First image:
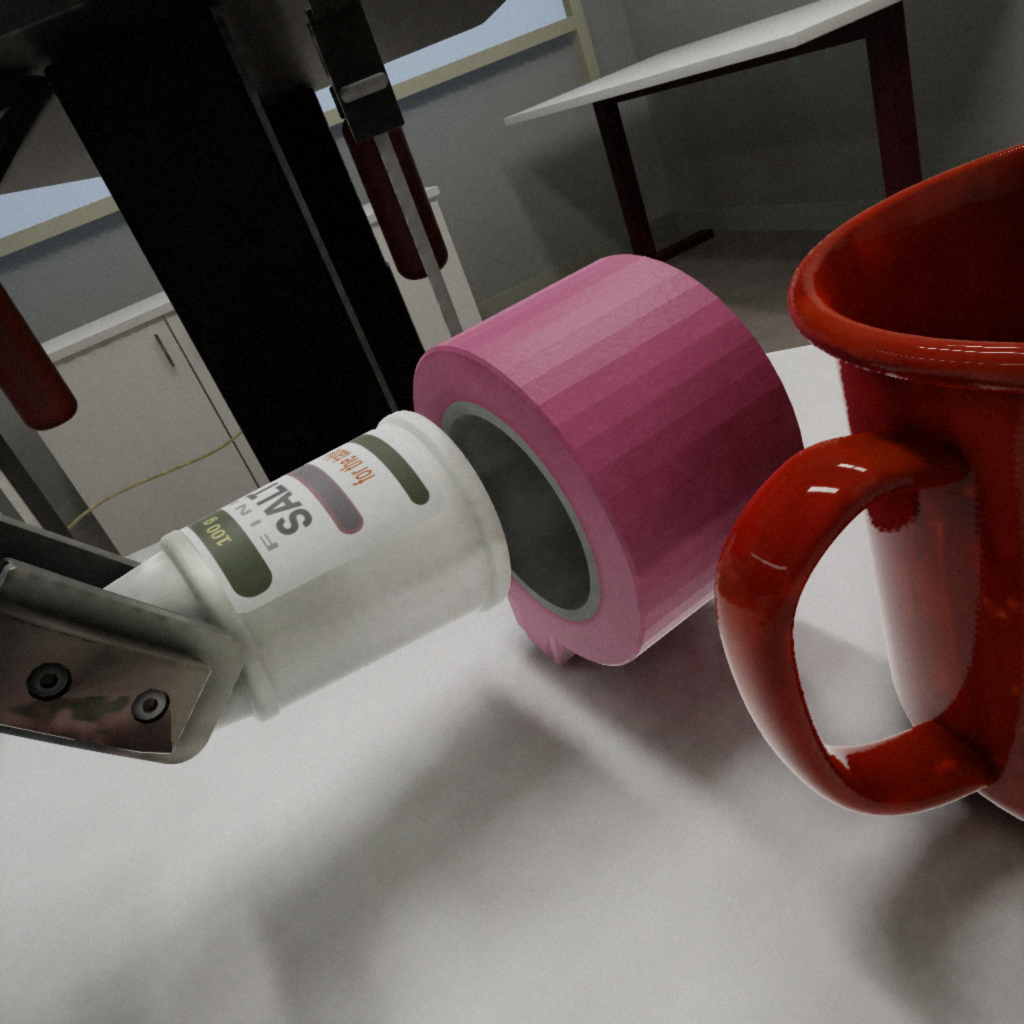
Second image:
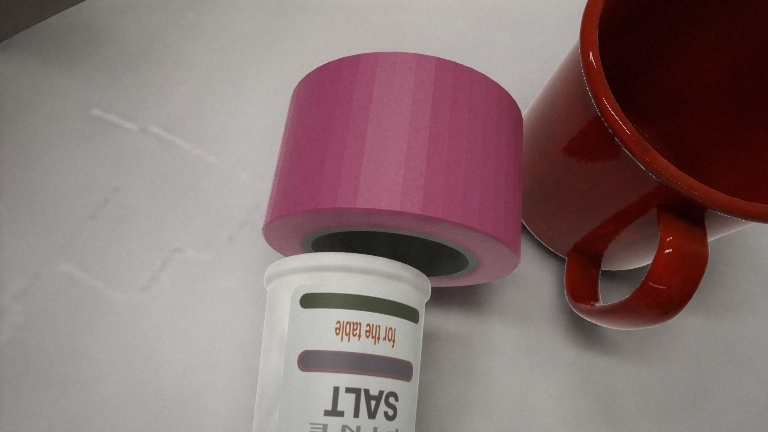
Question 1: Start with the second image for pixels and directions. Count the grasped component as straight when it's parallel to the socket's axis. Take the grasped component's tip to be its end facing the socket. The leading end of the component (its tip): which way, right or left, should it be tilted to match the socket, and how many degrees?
Right, 3°
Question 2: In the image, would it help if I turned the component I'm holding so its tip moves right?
Yes
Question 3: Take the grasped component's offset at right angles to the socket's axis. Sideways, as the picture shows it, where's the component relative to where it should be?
Too far left
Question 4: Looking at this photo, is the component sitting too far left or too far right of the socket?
It's sitting too far left.
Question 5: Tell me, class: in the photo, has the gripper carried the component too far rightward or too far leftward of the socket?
It has carried it too far leftward.
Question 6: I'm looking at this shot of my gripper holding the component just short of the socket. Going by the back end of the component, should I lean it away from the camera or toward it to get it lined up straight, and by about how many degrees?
Away from the camera, 5°
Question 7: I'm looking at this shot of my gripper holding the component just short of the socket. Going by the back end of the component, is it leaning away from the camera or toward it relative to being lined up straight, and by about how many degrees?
Toward the camera, 5°
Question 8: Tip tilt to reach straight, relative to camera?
5° toward the camera.
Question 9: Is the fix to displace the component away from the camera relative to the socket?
Yes
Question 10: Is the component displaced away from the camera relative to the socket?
No
